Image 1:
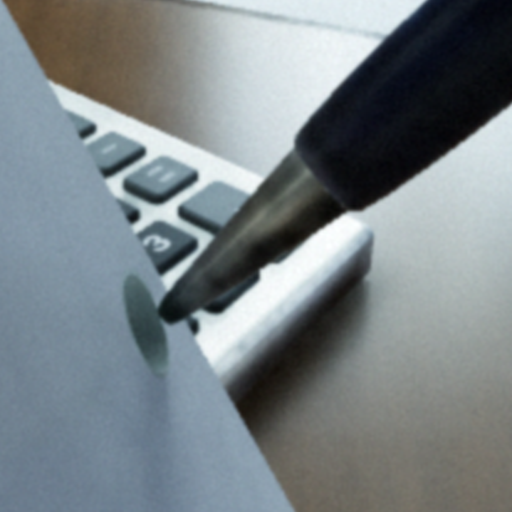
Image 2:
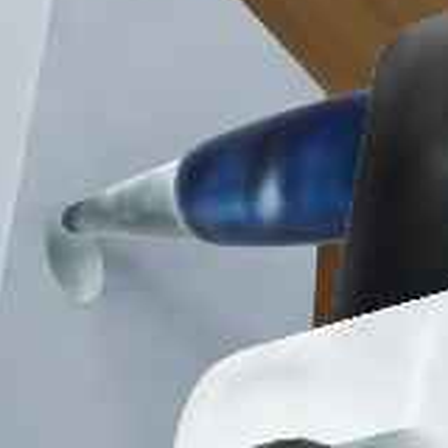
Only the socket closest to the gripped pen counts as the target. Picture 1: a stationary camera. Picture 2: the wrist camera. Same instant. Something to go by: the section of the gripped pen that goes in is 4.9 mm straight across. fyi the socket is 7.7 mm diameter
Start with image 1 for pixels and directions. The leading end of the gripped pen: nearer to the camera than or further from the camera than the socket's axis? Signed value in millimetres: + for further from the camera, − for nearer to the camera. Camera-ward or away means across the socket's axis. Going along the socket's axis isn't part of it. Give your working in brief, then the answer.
Image 1: leading end at (161, 318), socket at (146, 322)
Image 2: leading end at (65, 221), socket at (75, 254)
Let g be the gap along the axis, d the offset away from image 1's camera, and s the offset downward in image 1
s ≈ 0.1 mm
In image 1 it looks 1.2 mm out along the axis: 0.95 g + 0.3 d = 1.2
In image 2 it looks -2.8 mm across the axis (down is positive): -0.98 d - 0.22 s = -2.8
Solving: g = 0.4 mm, d = 2.8 mm
Final answer: 2.8

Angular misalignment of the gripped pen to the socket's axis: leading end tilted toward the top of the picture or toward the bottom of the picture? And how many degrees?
Down, 20 degrees

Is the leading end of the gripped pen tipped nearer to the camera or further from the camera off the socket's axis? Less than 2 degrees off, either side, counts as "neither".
Further
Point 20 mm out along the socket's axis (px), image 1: (391, 229)
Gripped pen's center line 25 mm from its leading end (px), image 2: (284, 183)
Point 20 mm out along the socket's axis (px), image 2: (287, 181)
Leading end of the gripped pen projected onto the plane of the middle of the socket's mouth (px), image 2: (61, 222)
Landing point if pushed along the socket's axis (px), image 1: (157, 320)

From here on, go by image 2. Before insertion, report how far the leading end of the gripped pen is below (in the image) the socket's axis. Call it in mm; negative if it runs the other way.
-2.8
